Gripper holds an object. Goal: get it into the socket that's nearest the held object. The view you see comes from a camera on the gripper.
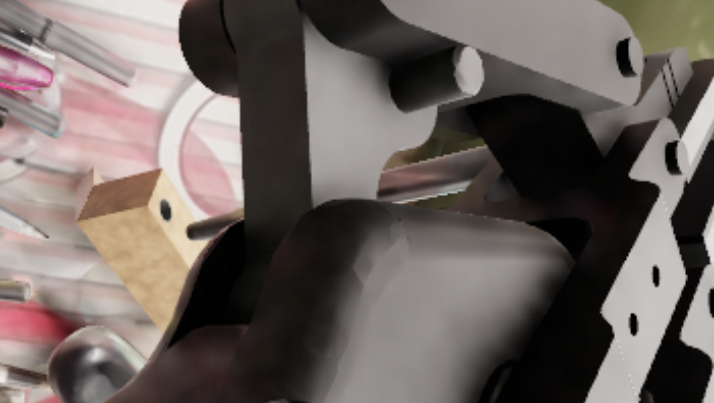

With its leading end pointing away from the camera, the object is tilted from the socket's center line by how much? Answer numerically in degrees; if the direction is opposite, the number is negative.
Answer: 20
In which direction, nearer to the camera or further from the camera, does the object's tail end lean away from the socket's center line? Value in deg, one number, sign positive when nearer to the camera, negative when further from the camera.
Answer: 20
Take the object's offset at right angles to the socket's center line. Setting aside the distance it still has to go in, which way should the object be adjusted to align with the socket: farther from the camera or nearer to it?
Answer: Farther
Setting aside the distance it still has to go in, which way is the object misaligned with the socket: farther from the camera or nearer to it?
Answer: Nearer
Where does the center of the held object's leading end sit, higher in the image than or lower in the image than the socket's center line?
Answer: Lower
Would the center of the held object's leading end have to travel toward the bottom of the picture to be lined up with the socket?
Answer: No
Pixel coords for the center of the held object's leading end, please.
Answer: (190, 232)
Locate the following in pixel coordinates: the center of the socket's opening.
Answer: (165, 210)
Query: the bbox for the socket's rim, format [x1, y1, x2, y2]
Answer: [159, 199, 171, 220]
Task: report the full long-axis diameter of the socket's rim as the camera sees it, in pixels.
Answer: 22 px
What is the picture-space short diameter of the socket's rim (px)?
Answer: 11 px
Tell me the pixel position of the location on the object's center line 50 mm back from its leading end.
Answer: (301, 207)
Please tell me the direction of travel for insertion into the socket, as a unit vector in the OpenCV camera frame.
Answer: [-0.88, 0.15, 0.45]
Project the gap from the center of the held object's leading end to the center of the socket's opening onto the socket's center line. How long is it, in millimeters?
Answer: 11.1 mm
